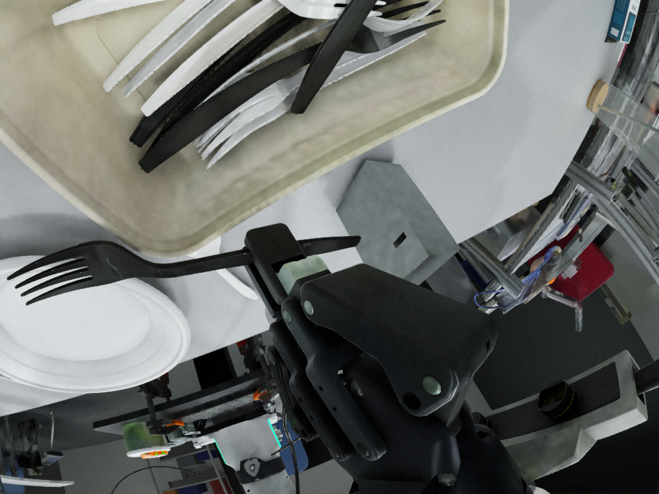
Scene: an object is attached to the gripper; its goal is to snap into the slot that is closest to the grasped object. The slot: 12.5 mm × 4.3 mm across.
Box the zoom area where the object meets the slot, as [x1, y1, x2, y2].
[280, 180, 410, 310]
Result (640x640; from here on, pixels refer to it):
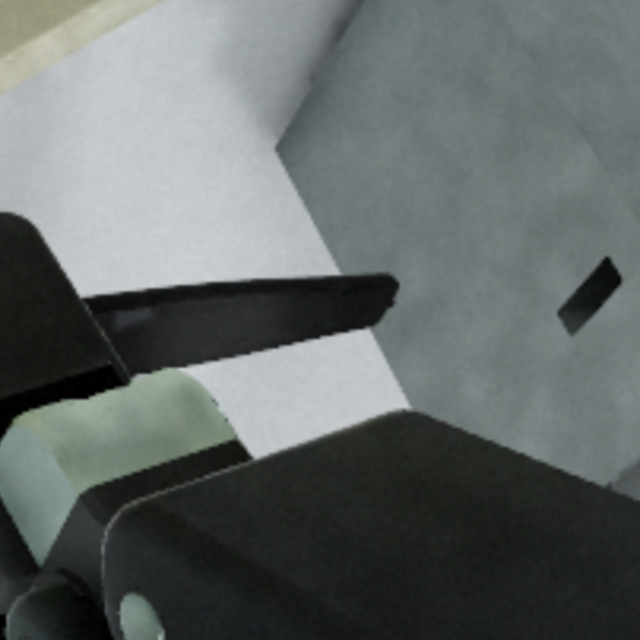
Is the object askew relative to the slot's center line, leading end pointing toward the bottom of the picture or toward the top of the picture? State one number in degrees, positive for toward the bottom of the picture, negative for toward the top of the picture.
-2
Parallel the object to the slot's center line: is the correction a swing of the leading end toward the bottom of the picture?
Yes
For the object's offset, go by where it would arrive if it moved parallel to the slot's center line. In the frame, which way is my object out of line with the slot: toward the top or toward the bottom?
top
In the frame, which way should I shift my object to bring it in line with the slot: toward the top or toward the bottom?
bottom
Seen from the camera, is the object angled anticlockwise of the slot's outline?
Yes
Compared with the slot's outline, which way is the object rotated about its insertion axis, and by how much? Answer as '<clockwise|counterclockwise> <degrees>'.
counterclockwise 6
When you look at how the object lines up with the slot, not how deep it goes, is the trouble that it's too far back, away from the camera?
Yes
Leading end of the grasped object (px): (390, 298)
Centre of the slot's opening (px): (589, 297)
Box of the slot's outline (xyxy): [556, 254, 624, 339]
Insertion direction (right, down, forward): [0.84, -0.10, 0.54]
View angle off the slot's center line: 43°
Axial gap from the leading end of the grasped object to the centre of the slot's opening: 30 mm
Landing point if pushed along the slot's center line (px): (569, 279)
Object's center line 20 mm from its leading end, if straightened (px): (249, 314)
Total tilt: 2°
